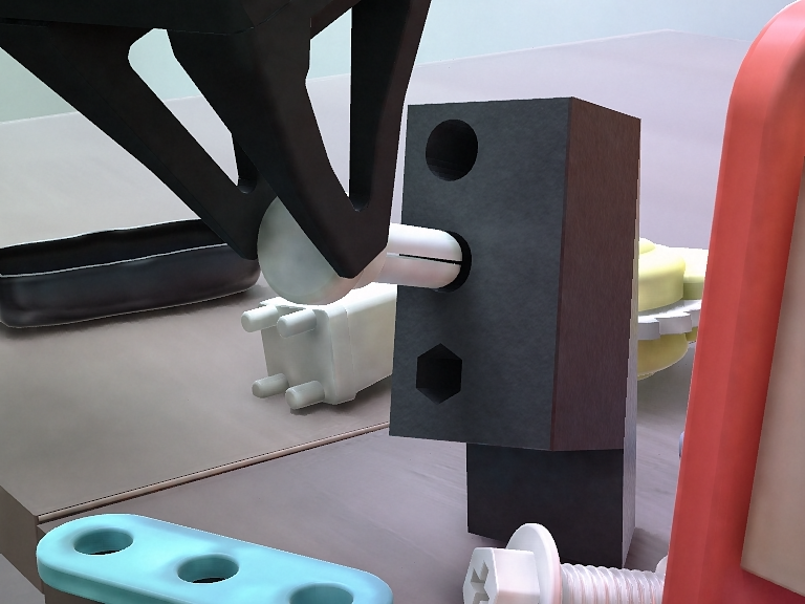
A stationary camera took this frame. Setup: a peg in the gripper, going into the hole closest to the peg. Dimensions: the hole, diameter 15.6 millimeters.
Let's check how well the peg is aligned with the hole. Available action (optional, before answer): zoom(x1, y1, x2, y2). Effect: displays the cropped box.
zoom(360, 230, 480, 350)
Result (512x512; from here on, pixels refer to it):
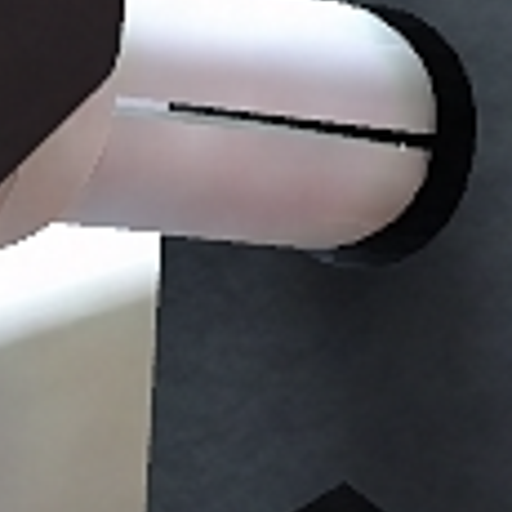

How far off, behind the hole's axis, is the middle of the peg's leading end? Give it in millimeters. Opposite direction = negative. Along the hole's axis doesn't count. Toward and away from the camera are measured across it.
0
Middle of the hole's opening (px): (363,136)
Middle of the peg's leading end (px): (349,128)
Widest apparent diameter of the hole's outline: 264 px
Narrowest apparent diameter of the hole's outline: 220 px
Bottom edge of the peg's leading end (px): (333,244)
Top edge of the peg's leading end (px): (365,12)
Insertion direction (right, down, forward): [0.57, 0.06, 0.82]
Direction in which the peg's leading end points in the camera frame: [0.58, 0.05, 0.81]
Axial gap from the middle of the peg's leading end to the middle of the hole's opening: 1 mm
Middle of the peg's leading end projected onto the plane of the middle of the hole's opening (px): (363,130)
